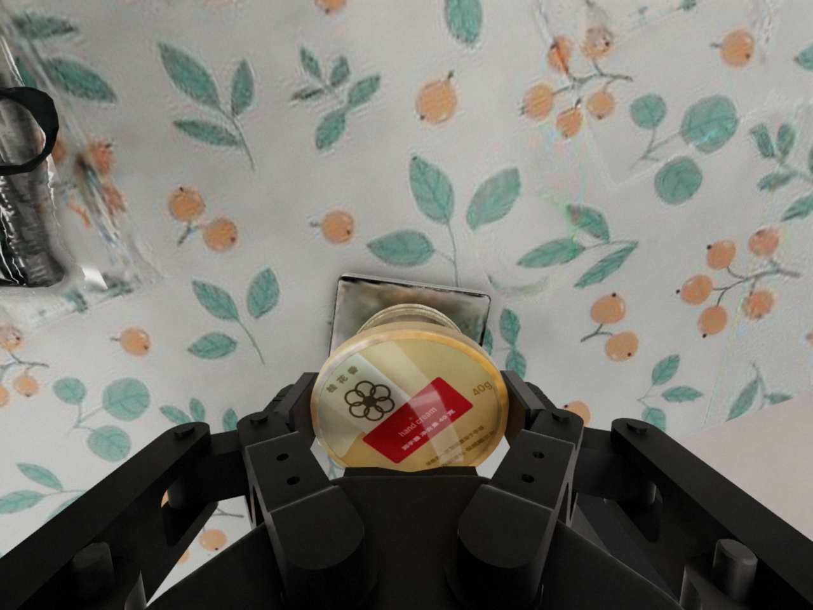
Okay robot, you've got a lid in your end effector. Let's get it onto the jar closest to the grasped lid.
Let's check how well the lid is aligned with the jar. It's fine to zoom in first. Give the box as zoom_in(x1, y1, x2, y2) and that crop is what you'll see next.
zoom_in(240, 230, 620, 610)
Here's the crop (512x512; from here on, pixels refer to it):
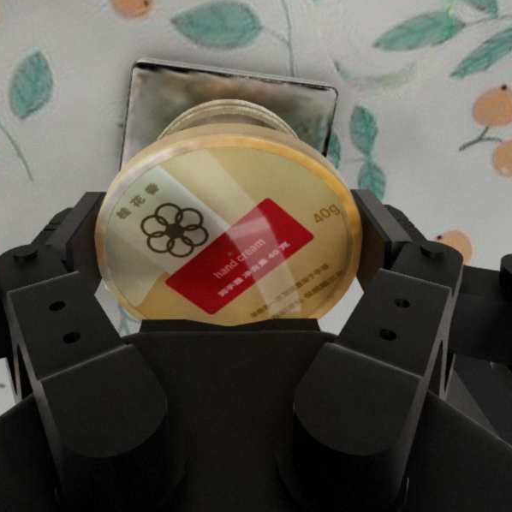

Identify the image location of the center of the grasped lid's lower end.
x=228, y=237

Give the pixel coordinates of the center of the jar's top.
x=228, y=190

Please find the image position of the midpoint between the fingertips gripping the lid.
x=228, y=217

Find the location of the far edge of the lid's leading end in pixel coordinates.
x=232, y=328

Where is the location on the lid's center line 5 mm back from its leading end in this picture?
x=228, y=249

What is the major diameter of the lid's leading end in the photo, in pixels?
257

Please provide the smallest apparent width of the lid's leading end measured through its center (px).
205

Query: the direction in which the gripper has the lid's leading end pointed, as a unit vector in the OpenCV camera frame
[0.00, -0.41, 0.91]

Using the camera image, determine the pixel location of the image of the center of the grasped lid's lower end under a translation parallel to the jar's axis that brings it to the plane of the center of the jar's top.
x=226, y=169

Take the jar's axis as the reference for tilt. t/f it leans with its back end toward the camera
false

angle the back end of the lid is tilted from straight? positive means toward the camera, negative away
-15°

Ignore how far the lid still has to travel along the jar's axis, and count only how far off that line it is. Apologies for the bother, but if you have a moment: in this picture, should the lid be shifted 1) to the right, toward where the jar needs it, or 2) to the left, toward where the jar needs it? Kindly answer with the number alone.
1

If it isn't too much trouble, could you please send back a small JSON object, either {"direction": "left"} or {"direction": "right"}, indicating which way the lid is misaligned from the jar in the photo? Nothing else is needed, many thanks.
{"direction": "left"}

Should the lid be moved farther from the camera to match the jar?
Yes

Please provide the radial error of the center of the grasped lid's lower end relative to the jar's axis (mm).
9.1
